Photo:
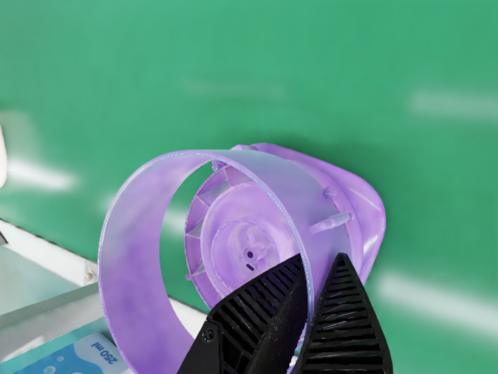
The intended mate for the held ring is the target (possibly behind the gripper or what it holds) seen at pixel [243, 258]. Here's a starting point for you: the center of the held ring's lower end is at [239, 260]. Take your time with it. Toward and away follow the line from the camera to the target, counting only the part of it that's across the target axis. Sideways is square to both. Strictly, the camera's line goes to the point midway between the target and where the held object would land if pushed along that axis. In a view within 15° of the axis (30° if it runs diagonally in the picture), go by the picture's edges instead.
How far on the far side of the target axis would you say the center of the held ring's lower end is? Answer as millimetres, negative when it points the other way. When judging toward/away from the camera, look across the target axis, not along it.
-8
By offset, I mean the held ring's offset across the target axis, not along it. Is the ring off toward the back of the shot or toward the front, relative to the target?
Toward the front
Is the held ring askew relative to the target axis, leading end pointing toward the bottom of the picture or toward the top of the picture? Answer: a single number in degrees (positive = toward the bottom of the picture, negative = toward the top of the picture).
3.1
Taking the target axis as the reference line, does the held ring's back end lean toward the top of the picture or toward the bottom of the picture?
up
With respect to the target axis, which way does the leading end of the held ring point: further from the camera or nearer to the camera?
further
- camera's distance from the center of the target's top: 21.2 cm
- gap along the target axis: 16 mm
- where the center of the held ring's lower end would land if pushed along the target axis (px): [253, 253]
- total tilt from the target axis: 3.8°
